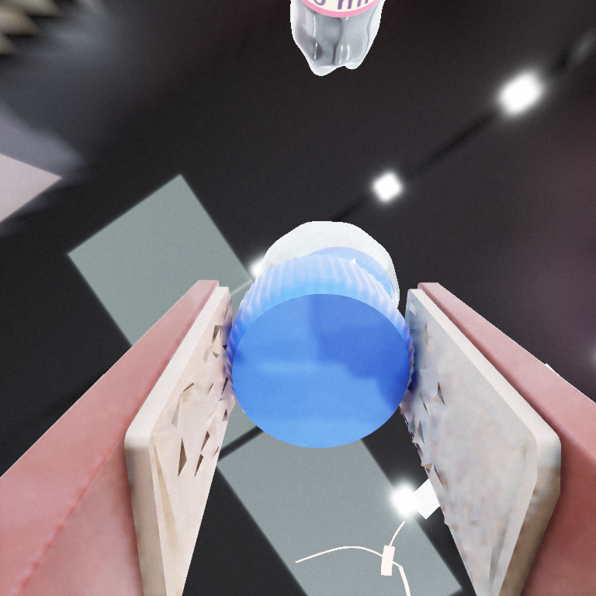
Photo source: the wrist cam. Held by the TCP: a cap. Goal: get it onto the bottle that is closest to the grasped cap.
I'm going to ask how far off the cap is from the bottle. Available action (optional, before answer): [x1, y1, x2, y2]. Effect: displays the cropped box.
[210, 180, 470, 440]
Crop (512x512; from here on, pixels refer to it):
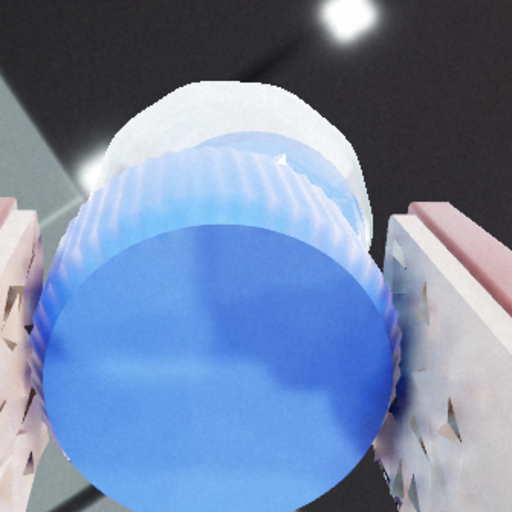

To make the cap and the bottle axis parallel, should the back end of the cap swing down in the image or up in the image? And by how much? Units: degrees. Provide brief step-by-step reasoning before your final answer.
Leading end at [207, 298]
10 mm back along its center line: [213, 349]
If it were straight, that would be at [209, 316]
The difference has a component of 33.7 px down in the image
At about 11.71 px/mm, that's 33.7 / 11.71 = 2.9 mm
Its back end leans asin(2.9 / 10) = 17° that way, so its leading end points up in the image
=> up, 17 degrees

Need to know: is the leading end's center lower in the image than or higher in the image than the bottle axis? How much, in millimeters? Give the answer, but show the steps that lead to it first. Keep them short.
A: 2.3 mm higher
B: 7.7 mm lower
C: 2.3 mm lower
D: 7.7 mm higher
Leading end at [207, 298], bottle at [261, 257]
Gap along the axis ≈ 16.7 mm
Pushed straight on, it lands at [204, 277]
Its miss has a component of 19.6 px down in the image
Scale that way ≈ 8.38 px/mm
Offset = 19.6 / 8.38 = 2.3 mm
=> C

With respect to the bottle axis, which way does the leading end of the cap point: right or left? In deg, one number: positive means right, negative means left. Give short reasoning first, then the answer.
Leading end at [207, 298]
10 mm back along its center line: [213, 349]
If it were straight, that would be at [209, 316]
The difference has a component of 3.7 px right
At about 11.86 px/mm, that's 3.7 / 11.86 = 0.3 mm
Its back end leans asin(0.3 / 10) = 2° that way, so its leading end points left
=> -2

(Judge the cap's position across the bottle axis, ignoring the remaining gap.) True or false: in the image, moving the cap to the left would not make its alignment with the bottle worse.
False
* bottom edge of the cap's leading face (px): [204, 430]
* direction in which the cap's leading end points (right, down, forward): [-0.01, -0.35, 0.94]
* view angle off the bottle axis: 8 degrees
